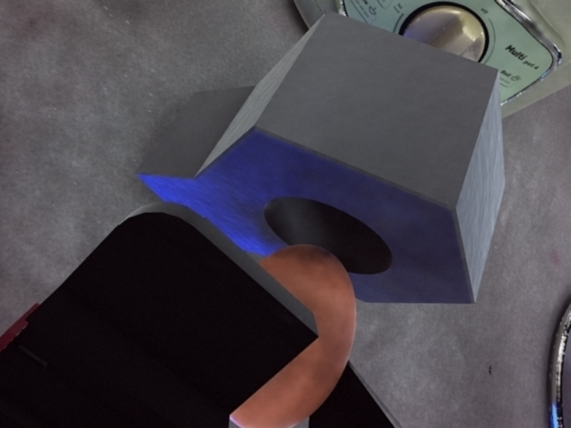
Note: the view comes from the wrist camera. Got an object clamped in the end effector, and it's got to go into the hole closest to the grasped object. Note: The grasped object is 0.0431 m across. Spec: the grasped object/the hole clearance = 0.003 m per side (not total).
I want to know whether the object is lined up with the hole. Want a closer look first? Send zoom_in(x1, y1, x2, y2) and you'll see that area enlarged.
zoom_in(150, 88, 490, 428)
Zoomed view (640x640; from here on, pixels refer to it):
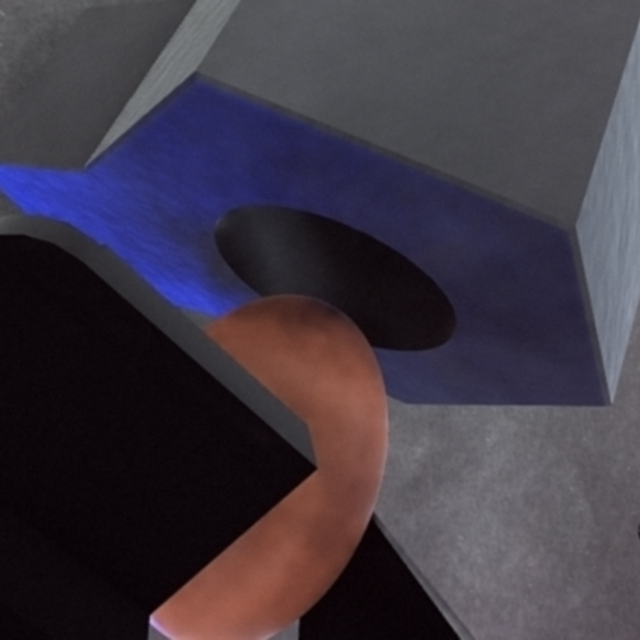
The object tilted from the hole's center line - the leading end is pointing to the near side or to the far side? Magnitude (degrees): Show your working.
If it were straight, the object would be seen about 68° from end-on
It's seen about 72° from end-on
Its tail end leans 72 - 68 = 4° to the far side, so its leading end points to the near side
=> 4° to the near side
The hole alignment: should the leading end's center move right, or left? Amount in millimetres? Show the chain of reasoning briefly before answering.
Leading end at (324, 306), hole at (329, 284)
Gap along the axis ≈ 4.6 mm
Pushed straight in, it lands at (334, 285)
Its miss has a component of 4.8 px right
Scale that way ≈ 5.3 px/mm
Offset = 4.8 / 5.3 = 0.9 mm
=> 0.9 mm left
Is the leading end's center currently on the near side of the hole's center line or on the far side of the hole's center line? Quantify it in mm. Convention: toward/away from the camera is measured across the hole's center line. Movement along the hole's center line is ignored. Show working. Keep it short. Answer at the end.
Leading end at (324, 306), hole at (329, 284)
Gap along the axis ≈ 4.6 mm
Pushed straight in, it lands at (334, 285)
Its miss has a component of 0.8 px to the near side
Scale that way ≈ 2.13 px/mm
Offset = 0.8 / 2.13 = 0.4 mm
=> 0.4 mm to the near side
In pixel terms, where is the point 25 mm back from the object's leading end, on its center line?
(268, 428)
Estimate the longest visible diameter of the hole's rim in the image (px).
261
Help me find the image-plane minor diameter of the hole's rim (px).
106
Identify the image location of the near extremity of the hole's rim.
(354, 228)
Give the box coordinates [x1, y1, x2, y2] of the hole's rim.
[214, 205, 456, 351]
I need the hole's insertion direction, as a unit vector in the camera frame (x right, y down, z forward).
[0.42, -0.81, 0.41]
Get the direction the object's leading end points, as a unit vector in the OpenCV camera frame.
[0.43, -0.83, 0.35]
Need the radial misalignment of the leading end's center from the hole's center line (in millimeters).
1.0
